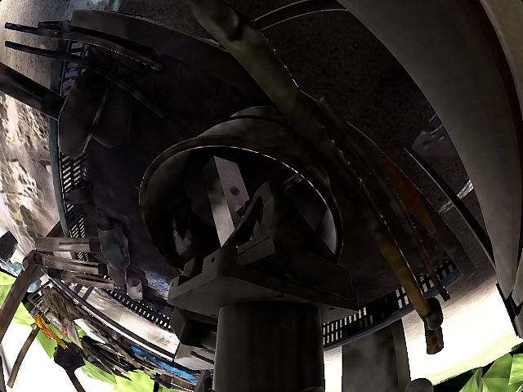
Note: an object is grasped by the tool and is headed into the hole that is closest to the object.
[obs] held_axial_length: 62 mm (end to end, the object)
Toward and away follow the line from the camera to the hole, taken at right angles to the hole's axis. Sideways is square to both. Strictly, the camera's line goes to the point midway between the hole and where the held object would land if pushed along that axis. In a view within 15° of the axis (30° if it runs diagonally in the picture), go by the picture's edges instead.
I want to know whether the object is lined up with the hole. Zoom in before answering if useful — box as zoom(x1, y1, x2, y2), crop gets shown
zoom(200, 160, 300, 260)
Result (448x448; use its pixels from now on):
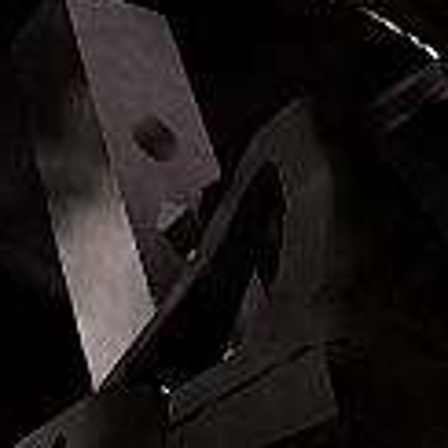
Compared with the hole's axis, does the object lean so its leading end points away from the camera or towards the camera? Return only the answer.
away
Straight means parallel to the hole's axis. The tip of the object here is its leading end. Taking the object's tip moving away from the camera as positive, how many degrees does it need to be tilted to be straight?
-12°
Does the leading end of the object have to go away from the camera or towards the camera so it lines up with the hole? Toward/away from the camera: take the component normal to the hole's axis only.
towards
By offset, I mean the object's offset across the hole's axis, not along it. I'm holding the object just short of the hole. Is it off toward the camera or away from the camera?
It's off away from the camera.
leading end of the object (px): [220, 213]
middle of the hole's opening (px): [185, 231]
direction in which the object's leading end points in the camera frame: [-0.63, 0.39, 0.67]
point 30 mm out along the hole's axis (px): [286, 142]
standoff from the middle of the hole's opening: 5 mm
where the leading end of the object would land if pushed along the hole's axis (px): [205, 225]
